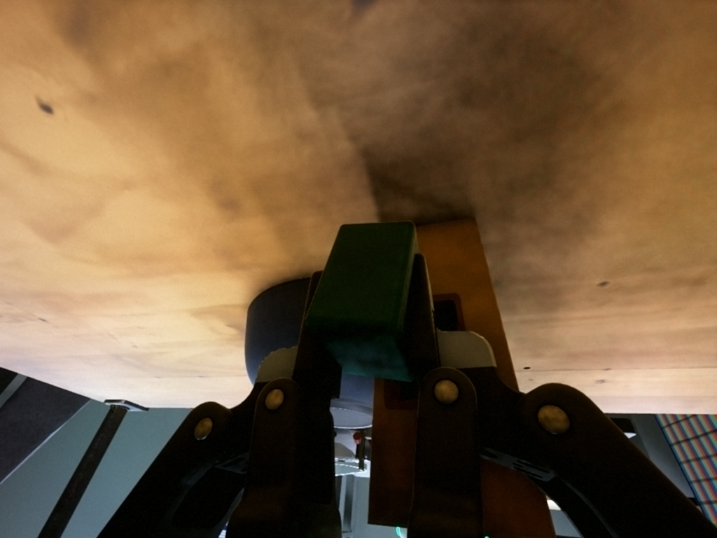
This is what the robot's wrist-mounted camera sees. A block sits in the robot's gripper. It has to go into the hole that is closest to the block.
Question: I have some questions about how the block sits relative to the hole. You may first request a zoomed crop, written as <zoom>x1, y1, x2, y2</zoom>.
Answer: <zoom>290, 190, 540, 440</zoom>
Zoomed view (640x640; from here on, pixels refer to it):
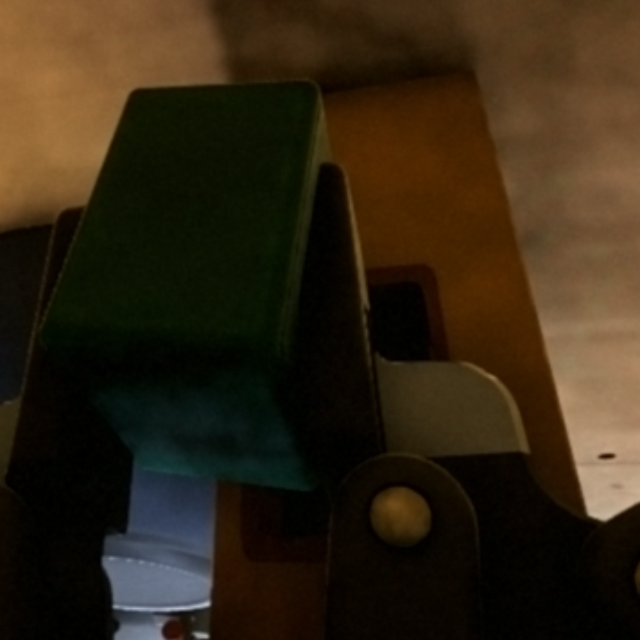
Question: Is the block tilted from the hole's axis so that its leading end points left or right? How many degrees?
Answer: 1 degree left
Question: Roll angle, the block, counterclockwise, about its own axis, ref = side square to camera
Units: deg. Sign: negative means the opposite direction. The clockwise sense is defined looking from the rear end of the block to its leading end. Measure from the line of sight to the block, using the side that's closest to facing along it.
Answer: -29
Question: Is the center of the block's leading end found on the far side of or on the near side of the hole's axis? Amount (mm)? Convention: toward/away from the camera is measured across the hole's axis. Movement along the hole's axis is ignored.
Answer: 5.4 mm to the far side
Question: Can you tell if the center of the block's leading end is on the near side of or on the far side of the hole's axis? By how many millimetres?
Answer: 5.4 mm to the far side
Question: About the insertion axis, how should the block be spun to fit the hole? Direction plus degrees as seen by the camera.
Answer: CCW 9°
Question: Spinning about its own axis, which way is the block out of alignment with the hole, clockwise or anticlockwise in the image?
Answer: It's out clockwise.
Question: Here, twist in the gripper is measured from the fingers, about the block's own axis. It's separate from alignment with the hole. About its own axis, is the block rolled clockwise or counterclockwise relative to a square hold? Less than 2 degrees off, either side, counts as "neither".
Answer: clockwise
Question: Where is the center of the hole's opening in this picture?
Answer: (345, 398)
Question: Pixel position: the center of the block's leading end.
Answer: (248, 352)
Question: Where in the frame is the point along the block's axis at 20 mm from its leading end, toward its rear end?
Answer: (217, 275)
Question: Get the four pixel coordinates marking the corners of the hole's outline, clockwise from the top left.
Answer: (258, 295), (422, 280), (460, 536), (256, 537)
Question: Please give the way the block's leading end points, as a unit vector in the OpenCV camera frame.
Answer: [0.27, 0.63, 0.73]
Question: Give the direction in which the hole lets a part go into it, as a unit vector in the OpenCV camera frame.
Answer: [0.28, 0.62, 0.73]
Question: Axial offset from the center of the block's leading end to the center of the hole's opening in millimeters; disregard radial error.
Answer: 13.0 mm
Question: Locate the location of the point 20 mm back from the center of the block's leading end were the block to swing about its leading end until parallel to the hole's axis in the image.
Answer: (215, 276)
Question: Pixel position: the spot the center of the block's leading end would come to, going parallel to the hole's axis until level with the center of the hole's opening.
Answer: (266, 391)
